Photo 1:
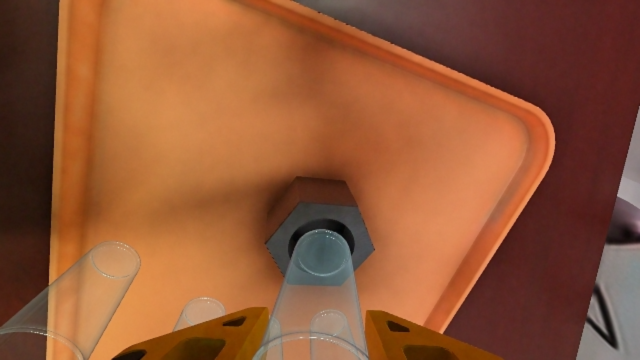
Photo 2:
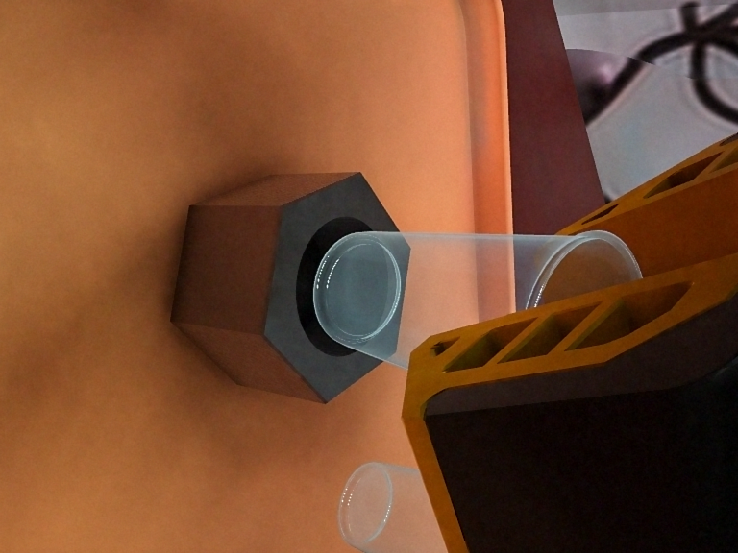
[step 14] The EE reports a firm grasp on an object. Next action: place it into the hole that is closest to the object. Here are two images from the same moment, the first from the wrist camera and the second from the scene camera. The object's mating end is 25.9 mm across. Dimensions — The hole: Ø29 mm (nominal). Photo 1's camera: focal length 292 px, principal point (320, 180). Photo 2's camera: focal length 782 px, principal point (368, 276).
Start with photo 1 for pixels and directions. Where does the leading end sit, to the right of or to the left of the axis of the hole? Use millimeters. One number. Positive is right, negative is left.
0
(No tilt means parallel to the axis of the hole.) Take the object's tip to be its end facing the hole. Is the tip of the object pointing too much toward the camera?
No
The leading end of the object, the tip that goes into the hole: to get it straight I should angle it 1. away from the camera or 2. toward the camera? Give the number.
2
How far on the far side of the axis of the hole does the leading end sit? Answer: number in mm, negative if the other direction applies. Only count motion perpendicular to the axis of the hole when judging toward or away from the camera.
0
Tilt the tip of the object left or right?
Left
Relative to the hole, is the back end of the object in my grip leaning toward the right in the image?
No
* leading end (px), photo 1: (322, 253)
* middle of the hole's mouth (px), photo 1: (321, 247)
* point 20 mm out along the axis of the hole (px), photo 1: (328, 279)
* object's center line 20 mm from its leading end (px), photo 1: (319, 286)
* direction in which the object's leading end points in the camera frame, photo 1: [0.06, -0.35, 0.93]
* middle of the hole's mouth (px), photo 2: (345, 286)
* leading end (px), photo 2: (359, 289)
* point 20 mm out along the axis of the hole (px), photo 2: (424, 294)
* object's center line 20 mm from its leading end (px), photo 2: (428, 303)
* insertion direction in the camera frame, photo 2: [-0.77, -0.06, 0.63]
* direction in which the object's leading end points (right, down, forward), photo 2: [-0.65, -0.12, 0.75]
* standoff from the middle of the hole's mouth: 4 mm
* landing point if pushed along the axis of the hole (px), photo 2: (344, 287)
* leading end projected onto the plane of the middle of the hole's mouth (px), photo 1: (321, 248)
